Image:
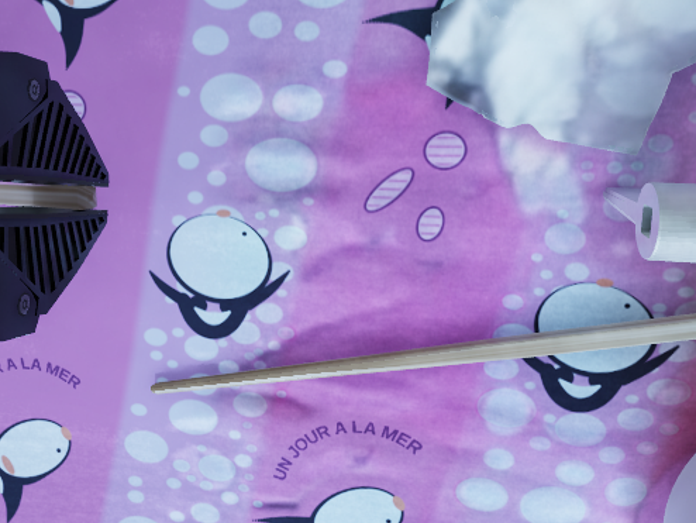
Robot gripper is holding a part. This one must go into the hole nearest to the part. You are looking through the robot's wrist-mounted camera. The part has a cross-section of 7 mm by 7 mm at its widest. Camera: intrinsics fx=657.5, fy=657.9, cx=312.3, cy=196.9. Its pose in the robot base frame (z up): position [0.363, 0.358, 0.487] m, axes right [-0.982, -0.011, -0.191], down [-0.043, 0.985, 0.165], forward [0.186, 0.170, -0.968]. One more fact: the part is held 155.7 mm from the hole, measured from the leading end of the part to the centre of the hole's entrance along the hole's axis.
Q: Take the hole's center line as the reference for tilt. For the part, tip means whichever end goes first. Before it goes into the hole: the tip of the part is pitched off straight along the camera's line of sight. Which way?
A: Toward the lens

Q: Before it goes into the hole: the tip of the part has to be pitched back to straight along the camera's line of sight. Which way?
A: Away from the lens

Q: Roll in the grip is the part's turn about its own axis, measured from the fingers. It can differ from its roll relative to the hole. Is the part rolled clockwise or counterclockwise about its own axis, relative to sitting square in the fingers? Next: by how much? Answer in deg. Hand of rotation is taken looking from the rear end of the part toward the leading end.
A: Can't tell exactly from this view: somewhere between 23° clockwise and 6° counterclockwise. A closer look or another angle would help.

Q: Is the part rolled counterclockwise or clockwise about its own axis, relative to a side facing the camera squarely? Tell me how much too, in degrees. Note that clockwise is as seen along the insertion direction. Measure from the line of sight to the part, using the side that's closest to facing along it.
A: Can't tell exactly from this view: somewhere between 13° clockwise and 16° counterclockwise. I'd look again from closer, or from another side.

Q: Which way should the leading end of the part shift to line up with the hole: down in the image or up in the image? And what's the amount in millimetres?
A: up, 0.8 mm

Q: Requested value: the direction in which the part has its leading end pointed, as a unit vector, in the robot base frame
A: [-0.92, -0.07, 0.38]

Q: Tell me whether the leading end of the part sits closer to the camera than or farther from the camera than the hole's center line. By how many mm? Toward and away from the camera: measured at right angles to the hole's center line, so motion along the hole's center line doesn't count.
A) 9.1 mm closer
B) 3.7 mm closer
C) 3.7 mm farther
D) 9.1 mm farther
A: A

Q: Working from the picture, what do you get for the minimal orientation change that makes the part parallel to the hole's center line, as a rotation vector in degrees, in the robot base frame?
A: [0, -22, -4]

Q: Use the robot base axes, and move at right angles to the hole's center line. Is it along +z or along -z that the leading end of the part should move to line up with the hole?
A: -z

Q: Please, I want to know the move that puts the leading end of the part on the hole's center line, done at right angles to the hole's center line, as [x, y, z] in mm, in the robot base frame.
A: [0.0, 0.9, -9.1]

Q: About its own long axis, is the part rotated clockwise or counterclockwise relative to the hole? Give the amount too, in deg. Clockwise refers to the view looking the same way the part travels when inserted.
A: Can't tell exactly from this view: somewhere between 7° clockwise and 21° counterclockwise. I'd look again from closer, or from another side.

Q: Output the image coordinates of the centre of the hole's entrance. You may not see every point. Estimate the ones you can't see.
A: (646, 220)

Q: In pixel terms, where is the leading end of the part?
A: (91, 198)

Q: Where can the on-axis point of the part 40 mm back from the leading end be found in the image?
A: (13, 193)

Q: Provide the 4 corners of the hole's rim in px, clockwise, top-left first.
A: (643, 203), (652, 208), (649, 239), (640, 232)

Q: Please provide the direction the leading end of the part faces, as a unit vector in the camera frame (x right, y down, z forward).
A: [0.83, 0.03, -0.55]

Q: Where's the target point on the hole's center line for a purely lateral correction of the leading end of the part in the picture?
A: (106, 196)

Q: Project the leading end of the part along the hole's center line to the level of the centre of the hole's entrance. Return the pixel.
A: (657, 224)
